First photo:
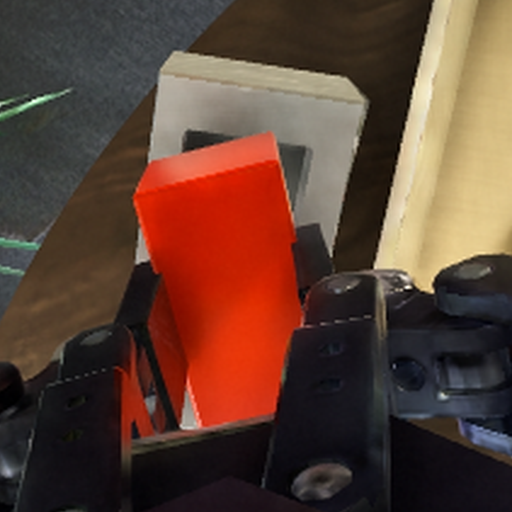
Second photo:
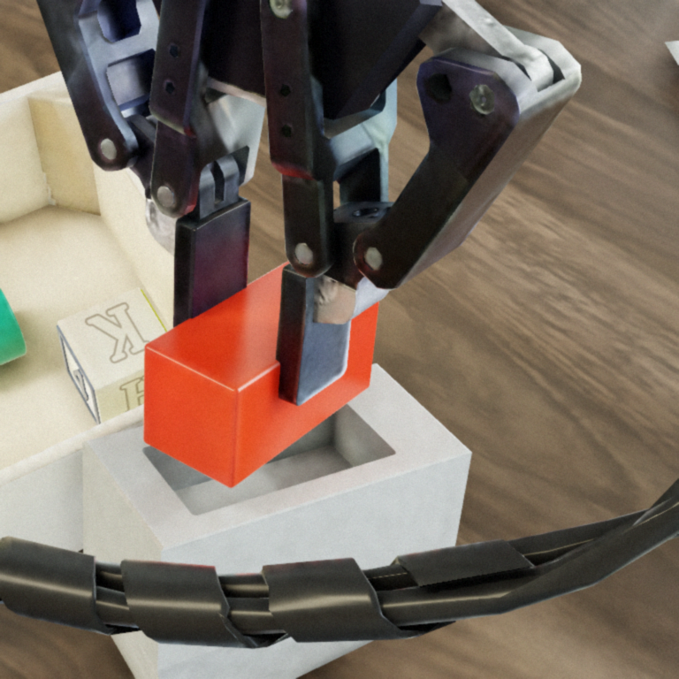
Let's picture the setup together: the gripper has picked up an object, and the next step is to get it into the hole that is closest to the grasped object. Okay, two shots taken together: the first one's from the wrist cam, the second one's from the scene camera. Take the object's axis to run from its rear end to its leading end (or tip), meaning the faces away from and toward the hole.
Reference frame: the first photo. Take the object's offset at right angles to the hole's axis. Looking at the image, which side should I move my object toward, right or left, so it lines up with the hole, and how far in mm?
Left, 3.0 mm
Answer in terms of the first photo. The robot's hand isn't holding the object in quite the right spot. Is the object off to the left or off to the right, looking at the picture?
It's off to the right.
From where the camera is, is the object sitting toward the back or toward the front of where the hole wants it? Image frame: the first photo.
front
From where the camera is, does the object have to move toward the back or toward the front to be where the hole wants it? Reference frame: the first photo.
back
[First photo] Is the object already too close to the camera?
Yes
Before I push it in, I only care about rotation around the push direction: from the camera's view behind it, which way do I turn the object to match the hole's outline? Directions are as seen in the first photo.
Clockwise
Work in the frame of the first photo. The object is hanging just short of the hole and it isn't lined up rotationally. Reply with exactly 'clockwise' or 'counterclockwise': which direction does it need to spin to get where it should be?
clockwise
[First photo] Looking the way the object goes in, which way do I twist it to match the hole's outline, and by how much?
Clockwise, 23°
